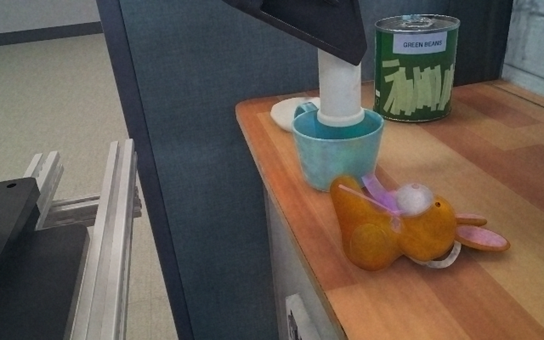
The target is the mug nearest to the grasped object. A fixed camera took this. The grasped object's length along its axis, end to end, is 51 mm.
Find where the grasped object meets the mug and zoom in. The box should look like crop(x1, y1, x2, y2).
crop(260, 0, 420, 160)
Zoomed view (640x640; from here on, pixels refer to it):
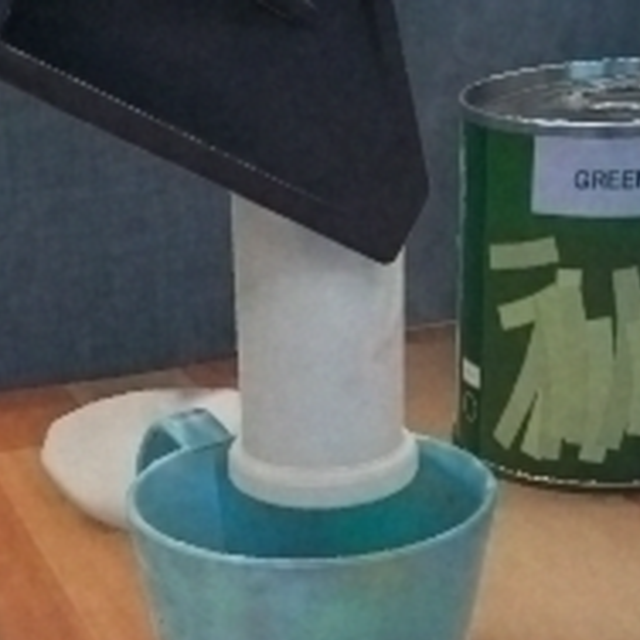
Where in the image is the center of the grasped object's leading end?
(322, 473)
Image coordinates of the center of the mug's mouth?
(308, 487)
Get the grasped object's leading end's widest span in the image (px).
188
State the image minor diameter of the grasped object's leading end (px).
73
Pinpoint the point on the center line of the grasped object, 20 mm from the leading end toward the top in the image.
(320, 353)
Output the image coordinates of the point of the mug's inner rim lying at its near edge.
(309, 558)
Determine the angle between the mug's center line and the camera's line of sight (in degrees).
68
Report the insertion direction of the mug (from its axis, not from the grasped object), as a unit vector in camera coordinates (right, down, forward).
[0.08, 0.88, 0.46]
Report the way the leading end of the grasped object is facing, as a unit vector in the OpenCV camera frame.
[0.09, 0.87, 0.48]
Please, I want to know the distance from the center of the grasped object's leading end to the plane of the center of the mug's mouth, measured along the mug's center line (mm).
2.0
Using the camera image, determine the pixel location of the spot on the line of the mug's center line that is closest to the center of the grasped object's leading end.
(308, 475)
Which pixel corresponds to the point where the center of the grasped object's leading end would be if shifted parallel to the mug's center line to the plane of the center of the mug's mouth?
(322, 485)
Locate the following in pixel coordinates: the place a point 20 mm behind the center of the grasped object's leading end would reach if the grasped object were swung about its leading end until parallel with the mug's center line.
(320, 351)
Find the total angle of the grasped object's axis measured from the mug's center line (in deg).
1
